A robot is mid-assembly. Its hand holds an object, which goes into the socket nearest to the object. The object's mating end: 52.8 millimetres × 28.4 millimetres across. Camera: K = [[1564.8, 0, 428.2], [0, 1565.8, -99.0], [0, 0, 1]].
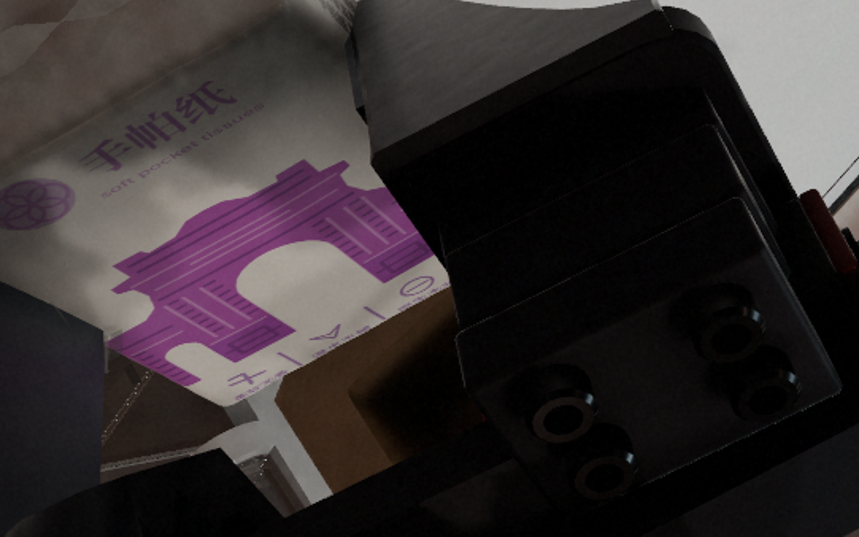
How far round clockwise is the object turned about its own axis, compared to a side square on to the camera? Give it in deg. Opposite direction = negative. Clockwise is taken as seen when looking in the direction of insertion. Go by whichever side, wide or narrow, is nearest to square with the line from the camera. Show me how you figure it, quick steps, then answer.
Across its leading end, its midline runs from [200, 334] to [504, 166]
Square to the camera, that would run from [239, 400] to [456, 109]
So it's rolled about 29° clockwise
Answer: +29

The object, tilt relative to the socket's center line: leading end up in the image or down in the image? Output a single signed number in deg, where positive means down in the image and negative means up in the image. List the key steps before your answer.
Leading end at [350, 251]
50 mm back along its center line: [176, 116]
If it were straight, that would be at [174, 160]
The difference has a component of 41.3 px up in the image
At about 8.42 px/mm, that's 41.3 / 8.42 = 4.9 mm
Its tail end leans asin(4.9 / 50) = 6° that way, so its leading end points down in the image
Answer: +6

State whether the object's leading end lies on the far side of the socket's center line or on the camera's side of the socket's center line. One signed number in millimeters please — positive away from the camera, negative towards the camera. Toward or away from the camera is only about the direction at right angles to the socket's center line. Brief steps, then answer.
Leading end at [350, 251], socket at [488, 354]
Gap along the axis ≈ 77.0 mm
Pushed straight in, it lands at [524, 340]
Its miss has a component of 27.6 px towards the camera
Scale that way ≈ 4.99 px/mm
Offset = 27.6 / 4.99 = 5.5 mm
Answer: -5.5

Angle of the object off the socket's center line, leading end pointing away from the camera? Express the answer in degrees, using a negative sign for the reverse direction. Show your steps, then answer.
Leading end at [350, 251]
50 mm back along its center line: [176, 116]
If it were straight, that would be at [174, 160]
The difference has a component of 20.1 px away from the camera
At about 6.7 px/mm, that's 20.1 / 6.7 = 3.0 mm
Its tail end leans asin(3.0 / 50) = 3° that way, so its leading end points towards the camera
Answer: -3

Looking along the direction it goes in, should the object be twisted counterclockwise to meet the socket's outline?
Yes.

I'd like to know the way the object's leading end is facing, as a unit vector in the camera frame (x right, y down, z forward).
[0.39, 0.50, 0.77]

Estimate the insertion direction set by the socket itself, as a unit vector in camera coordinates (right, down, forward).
[0.38, 0.40, 0.83]

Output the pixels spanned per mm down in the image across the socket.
5.5

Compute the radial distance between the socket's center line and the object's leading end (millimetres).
7.6 mm
